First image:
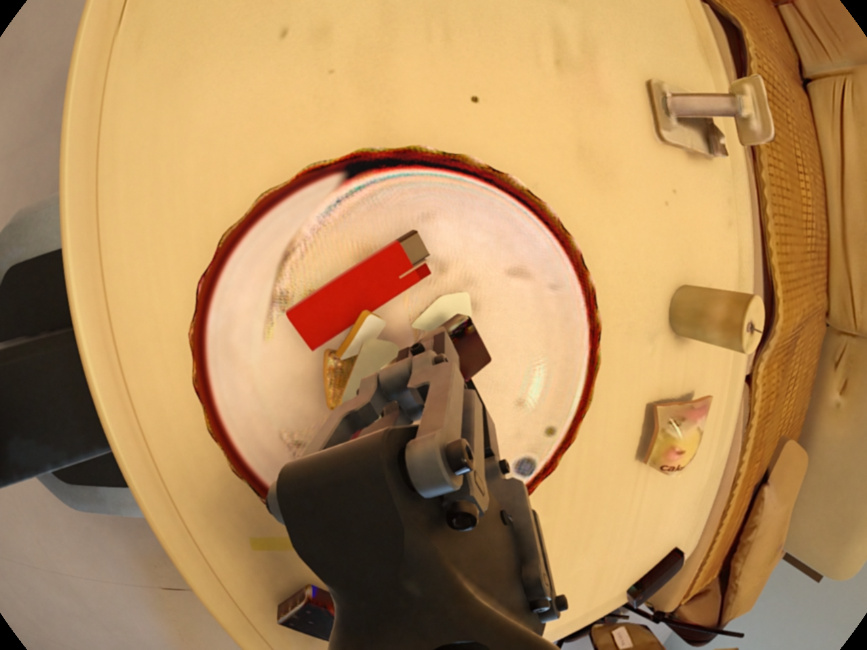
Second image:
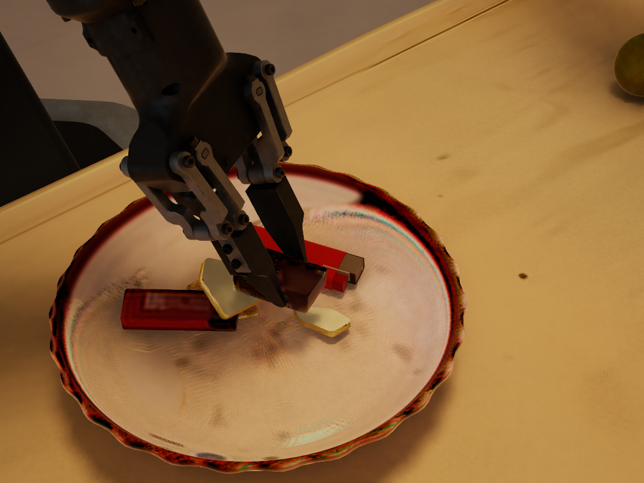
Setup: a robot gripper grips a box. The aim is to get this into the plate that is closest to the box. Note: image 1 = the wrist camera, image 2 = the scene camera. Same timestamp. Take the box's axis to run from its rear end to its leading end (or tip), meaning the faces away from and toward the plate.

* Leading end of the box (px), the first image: (434, 362)
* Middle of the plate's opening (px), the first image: (421, 377)
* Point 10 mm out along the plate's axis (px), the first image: (426, 384)
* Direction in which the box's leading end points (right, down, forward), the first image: [-0.32, -0.13, 0.94]
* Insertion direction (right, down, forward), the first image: [-0.26, -0.18, 0.95]
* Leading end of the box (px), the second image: (277, 285)
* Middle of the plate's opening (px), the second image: (259, 291)
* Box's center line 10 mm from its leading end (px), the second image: (278, 273)
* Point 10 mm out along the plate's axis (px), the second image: (258, 278)
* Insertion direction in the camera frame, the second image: [0.01, 0.75, 0.66]
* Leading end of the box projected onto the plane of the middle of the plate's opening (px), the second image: (277, 290)
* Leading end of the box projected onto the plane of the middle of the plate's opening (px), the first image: (432, 360)
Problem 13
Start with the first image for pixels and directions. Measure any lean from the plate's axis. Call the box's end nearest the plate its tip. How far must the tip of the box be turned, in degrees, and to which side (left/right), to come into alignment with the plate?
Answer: 3 degrees, right
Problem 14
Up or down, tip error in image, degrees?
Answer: Down 2°
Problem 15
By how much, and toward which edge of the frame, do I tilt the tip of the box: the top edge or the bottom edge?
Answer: 2° toward the top edge
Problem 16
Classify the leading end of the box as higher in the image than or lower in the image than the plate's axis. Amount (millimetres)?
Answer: 8.5 mm higher
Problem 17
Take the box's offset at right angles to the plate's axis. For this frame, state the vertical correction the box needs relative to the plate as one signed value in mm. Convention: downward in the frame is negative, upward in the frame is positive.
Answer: -8.5 mm
